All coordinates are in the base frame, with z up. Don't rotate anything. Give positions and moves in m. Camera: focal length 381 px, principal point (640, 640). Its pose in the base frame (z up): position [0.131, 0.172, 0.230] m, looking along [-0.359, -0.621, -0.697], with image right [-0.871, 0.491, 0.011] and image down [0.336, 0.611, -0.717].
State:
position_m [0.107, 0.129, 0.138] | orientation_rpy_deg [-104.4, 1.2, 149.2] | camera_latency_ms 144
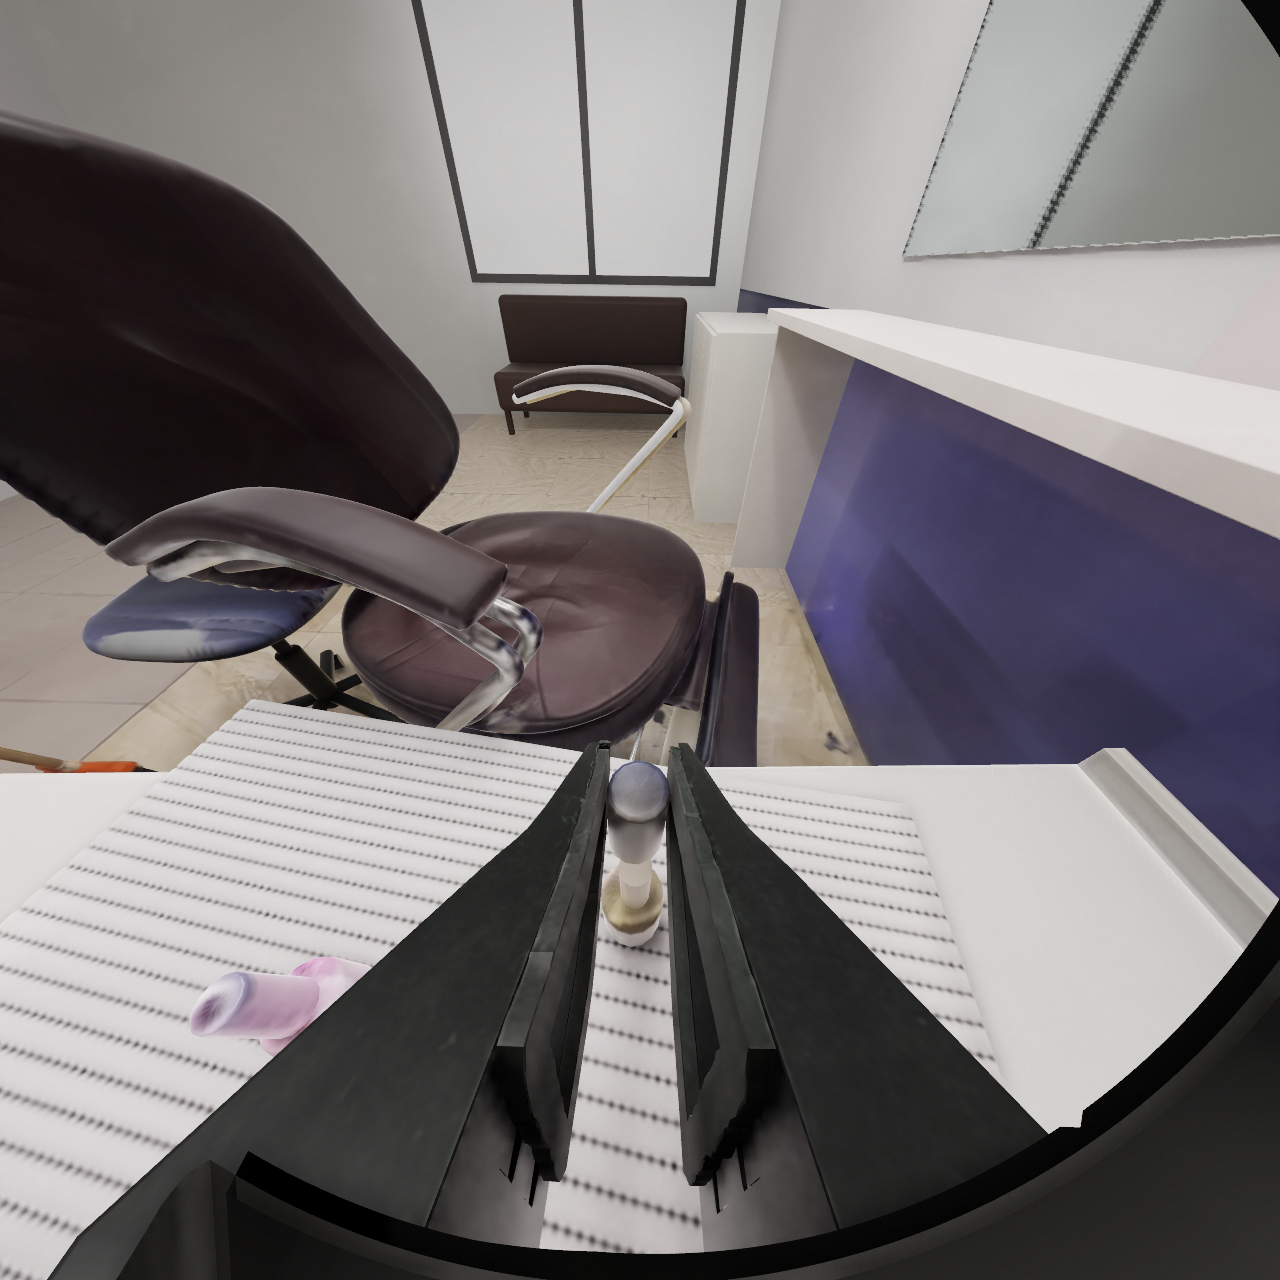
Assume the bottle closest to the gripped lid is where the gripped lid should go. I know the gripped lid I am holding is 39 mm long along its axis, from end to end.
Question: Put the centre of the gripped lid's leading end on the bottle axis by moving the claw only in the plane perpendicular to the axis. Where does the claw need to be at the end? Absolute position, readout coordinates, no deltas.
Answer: [0.107, 0.129, 0.138]

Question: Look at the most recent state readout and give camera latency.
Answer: 144 ms

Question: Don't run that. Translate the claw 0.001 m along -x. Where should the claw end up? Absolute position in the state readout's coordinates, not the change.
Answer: [0.106, 0.129, 0.138]
